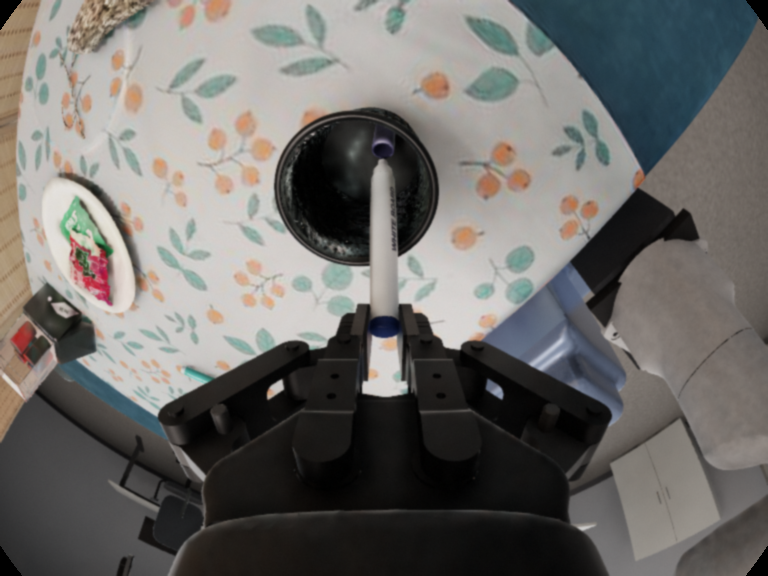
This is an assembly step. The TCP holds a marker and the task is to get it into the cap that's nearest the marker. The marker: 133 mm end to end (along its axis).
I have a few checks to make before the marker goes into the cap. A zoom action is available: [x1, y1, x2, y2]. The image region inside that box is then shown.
[320, 100, 420, 200]
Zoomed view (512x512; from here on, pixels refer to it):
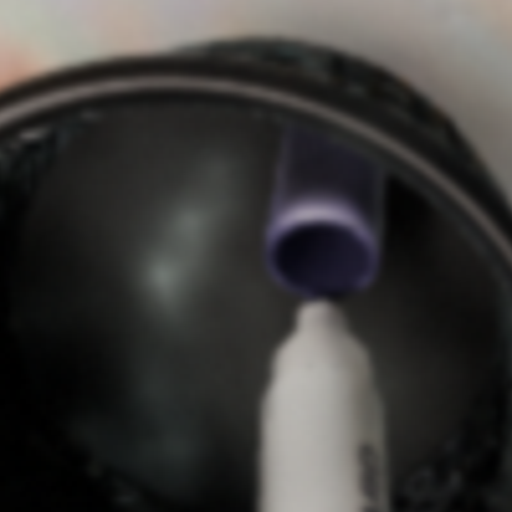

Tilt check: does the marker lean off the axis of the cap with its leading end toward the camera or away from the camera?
away

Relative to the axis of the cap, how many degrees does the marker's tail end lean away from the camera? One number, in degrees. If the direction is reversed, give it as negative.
-9

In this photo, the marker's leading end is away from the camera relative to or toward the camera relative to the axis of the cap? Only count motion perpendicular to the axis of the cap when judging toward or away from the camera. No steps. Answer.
away

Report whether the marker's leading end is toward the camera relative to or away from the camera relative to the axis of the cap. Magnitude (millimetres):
3.4 mm away

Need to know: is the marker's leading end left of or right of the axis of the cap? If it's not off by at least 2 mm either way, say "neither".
neither

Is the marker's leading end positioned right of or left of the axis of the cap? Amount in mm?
0.4 mm right

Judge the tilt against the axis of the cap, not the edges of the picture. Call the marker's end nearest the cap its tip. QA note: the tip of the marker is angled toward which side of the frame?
Left

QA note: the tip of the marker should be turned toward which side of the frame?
Right

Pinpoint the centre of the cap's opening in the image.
[321, 259]

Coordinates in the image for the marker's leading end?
[320, 294]

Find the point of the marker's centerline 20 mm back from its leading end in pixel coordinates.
[321, 381]

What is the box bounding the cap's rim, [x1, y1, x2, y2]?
[273, 224, 370, 293]

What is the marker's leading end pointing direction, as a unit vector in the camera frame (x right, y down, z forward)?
[-0.01, -0.86, 0.52]

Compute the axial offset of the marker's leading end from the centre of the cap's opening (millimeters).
3.6

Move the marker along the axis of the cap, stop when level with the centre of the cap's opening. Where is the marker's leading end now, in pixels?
[322, 277]
